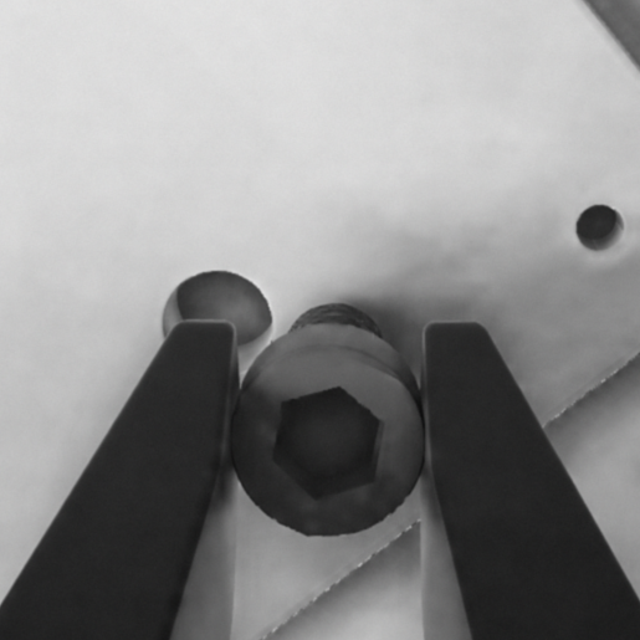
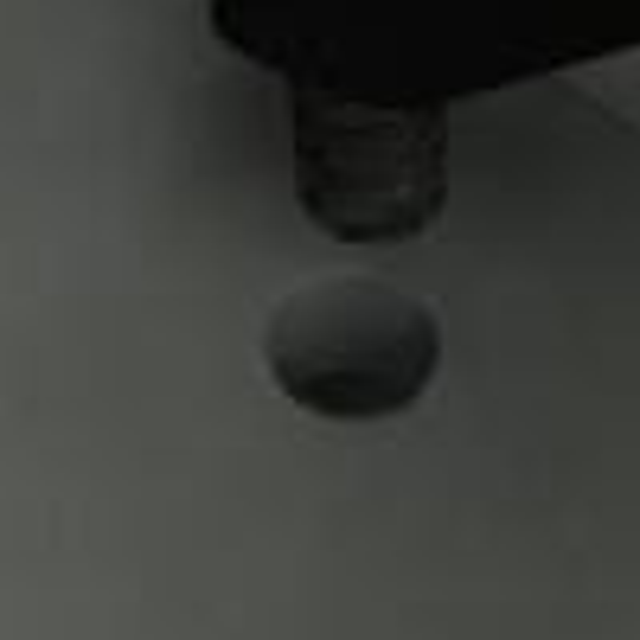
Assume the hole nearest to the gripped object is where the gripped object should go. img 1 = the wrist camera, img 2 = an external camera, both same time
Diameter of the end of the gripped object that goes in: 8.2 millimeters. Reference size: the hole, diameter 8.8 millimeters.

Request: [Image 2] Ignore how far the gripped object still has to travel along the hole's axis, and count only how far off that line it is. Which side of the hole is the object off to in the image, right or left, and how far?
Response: Right, 0.7 mm

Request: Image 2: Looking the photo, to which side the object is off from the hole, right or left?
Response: Right

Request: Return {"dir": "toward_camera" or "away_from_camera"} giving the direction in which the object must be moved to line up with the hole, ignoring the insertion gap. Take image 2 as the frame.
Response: {"dir": "toward_camera"}

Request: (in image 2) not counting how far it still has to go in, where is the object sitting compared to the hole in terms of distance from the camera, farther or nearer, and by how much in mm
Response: farther, 9.7 mm

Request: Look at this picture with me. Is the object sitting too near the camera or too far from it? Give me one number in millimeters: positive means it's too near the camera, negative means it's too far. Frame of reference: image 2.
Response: -9.7 mm

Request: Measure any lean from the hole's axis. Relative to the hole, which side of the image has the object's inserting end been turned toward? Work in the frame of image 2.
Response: Right
